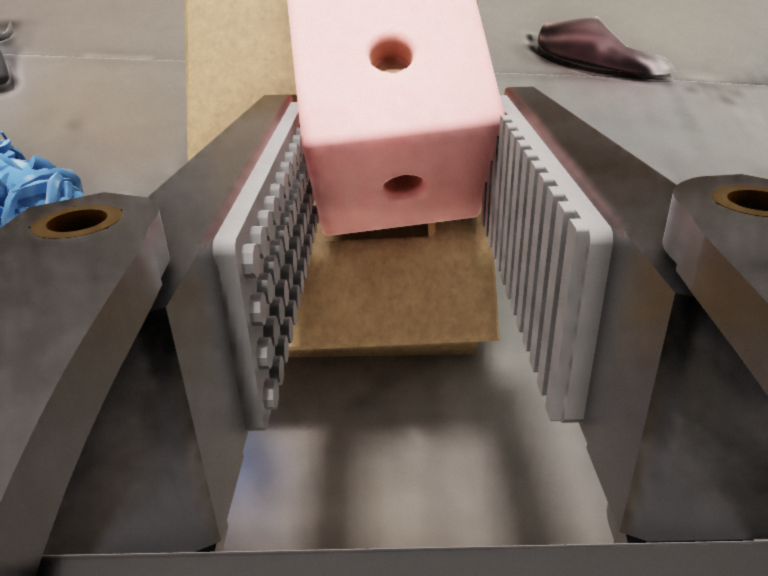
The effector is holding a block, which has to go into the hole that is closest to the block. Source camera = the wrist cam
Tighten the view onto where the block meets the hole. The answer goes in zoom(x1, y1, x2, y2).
zoom(180, 0, 590, 410)
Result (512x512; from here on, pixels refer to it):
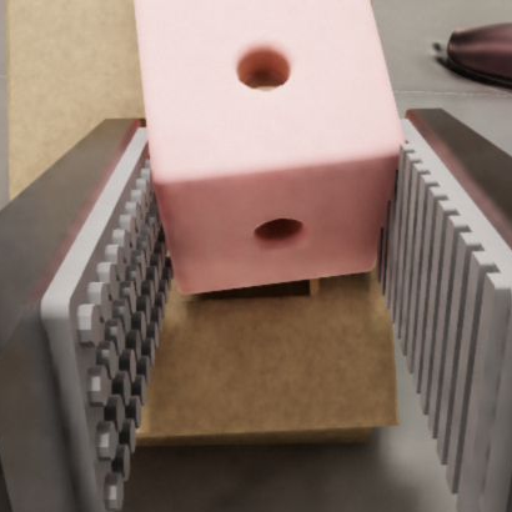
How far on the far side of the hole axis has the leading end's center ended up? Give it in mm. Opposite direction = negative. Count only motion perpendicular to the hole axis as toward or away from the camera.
-0.9
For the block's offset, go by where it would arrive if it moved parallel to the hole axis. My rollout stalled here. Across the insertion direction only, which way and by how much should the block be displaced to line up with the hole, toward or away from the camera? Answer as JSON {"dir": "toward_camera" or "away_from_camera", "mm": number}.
{"dir": "away_from_camera", "mm": 0.9}
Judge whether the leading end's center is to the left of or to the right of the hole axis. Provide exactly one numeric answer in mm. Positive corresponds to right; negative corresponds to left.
7.0
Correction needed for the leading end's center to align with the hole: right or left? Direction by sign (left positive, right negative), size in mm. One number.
7.0
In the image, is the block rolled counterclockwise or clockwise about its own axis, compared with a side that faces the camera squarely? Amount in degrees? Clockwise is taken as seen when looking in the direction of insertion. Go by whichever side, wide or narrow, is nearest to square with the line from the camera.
7.8° counterclockwise
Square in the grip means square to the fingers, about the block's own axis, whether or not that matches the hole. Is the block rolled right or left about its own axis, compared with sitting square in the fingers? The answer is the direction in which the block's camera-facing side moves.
right
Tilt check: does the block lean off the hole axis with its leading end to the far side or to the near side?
near side
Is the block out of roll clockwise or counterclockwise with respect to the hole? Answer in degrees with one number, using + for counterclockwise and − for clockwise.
5.1
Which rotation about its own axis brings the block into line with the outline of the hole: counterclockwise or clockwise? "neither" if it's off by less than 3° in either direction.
clockwise
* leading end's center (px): (263, 201)
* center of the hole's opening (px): (220, 206)
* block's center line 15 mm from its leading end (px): (263, 140)
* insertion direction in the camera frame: [0.00, 0.09, 1.00]
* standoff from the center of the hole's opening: 4.3 mm
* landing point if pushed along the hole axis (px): (263, 209)
